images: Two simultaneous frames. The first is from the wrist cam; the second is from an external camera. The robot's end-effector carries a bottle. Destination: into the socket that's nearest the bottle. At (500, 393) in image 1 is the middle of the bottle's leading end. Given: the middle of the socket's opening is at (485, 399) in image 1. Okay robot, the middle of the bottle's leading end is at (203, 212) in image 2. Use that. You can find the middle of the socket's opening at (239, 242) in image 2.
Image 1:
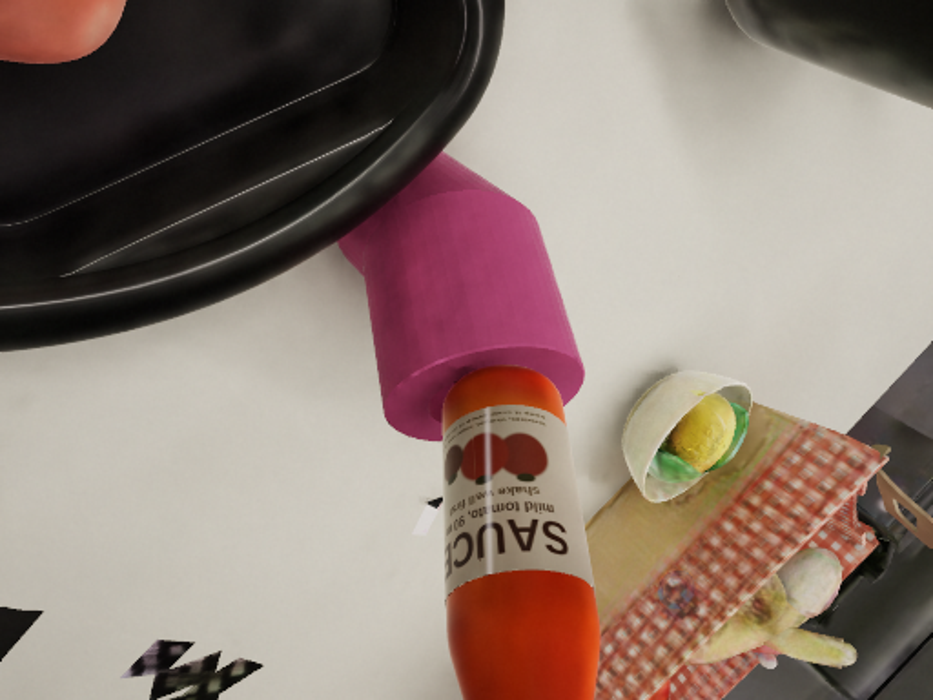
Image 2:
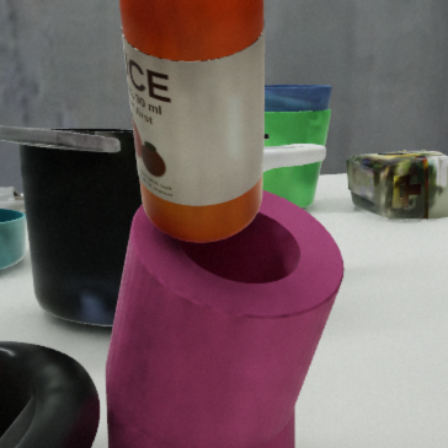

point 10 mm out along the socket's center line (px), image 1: (493, 434)
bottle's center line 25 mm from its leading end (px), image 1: (508, 482)
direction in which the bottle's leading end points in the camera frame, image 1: [-0.04, -0.74, 0.67]
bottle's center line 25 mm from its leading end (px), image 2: (198, 129)
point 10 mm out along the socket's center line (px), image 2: (248, 209)
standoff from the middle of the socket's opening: 3.8 mm
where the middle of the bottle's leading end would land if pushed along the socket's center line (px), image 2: (200, 224)
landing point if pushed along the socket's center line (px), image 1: (497, 379)
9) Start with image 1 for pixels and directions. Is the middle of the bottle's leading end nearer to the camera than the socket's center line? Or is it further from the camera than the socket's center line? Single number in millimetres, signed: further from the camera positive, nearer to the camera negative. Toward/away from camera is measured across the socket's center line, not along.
-10.2
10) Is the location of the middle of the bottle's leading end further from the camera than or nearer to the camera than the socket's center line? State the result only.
nearer
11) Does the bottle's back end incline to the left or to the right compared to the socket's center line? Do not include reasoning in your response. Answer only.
left
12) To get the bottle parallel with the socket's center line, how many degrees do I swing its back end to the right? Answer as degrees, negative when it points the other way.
7
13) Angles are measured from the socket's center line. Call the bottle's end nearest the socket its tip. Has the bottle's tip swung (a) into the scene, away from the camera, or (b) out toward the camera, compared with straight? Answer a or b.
a
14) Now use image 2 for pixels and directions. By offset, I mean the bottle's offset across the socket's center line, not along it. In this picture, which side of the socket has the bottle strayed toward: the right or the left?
It has strayed toward the left.
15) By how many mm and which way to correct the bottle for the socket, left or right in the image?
10.5 mm right
